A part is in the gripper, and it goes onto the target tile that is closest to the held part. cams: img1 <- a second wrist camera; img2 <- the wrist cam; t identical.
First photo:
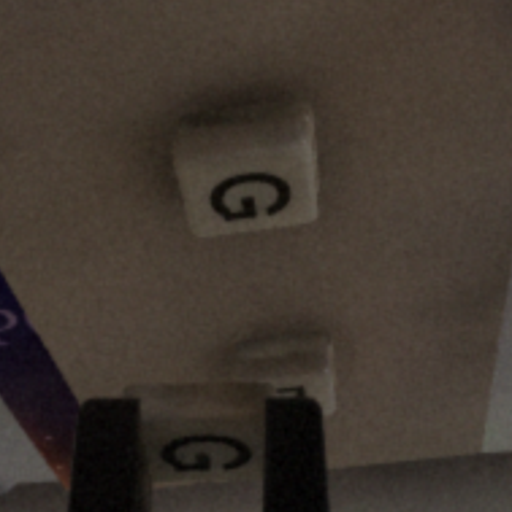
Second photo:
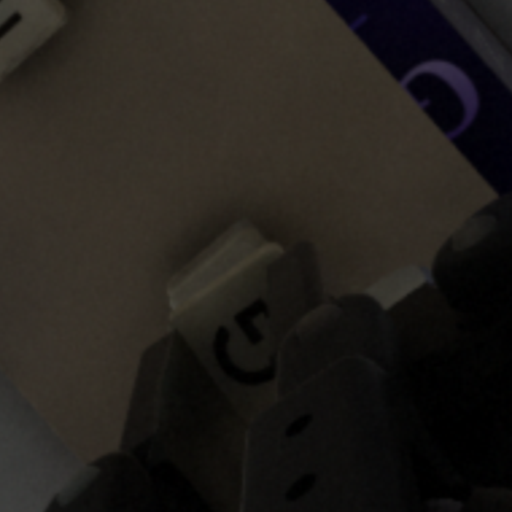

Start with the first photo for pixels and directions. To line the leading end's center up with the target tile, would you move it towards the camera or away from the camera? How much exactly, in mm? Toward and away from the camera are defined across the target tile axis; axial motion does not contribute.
Towards, 5 mm
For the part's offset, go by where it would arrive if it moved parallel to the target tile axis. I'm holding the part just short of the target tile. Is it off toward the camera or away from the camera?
It's off away from the camera.
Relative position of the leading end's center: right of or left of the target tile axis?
Left
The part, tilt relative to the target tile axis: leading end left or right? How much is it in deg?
Right, 3.7 degrees
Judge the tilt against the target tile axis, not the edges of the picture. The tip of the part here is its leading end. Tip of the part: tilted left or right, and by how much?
Right by 3.7°
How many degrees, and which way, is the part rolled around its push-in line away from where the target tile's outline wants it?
5.6° clockwise.
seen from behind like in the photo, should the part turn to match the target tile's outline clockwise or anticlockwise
anticlockwise
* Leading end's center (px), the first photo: (202, 418)
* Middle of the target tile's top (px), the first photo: (249, 194)
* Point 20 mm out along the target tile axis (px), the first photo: (260, 312)
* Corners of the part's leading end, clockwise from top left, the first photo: (120, 383), (276, 380), (276, 448), (137, 451)
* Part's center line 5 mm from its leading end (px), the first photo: (202, 452)
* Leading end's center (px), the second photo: (258, 330)
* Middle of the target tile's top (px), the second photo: (243, 309)
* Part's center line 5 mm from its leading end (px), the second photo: (259, 343)
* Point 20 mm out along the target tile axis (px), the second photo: (234, 355)
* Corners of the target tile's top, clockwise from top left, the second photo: (164, 302), (248, 230), (323, 316), (238, 387)
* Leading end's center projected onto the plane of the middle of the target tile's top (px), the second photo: (269, 258)
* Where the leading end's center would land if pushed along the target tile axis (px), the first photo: (190, 218)
